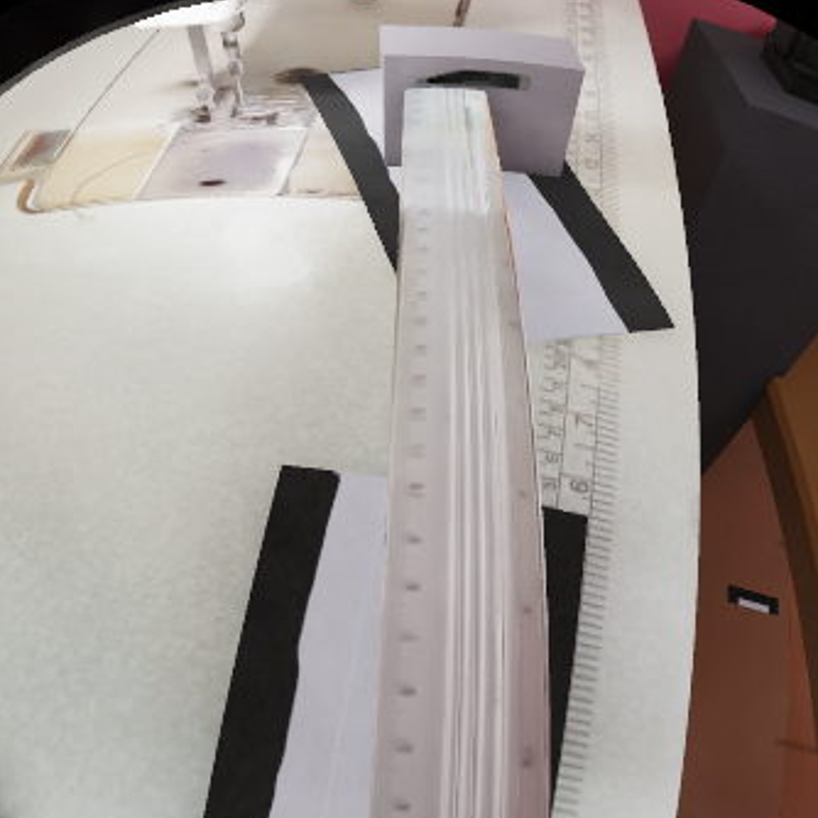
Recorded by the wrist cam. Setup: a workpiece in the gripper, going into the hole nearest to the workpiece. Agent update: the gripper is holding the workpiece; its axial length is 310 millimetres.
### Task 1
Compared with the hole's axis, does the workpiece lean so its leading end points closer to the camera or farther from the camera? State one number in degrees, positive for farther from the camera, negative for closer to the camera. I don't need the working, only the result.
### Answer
7
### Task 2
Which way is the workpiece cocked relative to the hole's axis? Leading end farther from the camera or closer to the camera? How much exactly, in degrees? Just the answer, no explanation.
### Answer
7 degrees farther
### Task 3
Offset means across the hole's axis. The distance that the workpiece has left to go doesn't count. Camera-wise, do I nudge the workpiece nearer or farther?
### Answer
nearer
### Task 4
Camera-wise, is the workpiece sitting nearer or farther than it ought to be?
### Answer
farther
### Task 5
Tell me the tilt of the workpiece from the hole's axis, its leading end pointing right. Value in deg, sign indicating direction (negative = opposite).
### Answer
1
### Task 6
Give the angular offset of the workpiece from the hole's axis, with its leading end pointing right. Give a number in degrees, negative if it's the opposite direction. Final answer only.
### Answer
1
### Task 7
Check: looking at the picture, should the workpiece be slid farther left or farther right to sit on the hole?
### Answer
Farther right
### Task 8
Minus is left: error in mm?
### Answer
-11.2 mm
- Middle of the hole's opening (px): [473, 78]
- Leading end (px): [445, 90]
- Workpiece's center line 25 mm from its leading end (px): [447, 113]
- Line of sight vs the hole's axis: 28 degrees
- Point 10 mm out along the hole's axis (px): [476, 89]
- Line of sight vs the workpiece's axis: 22 degrees
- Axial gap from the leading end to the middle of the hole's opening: 2.4 mm
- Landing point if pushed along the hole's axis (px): [444, 87]
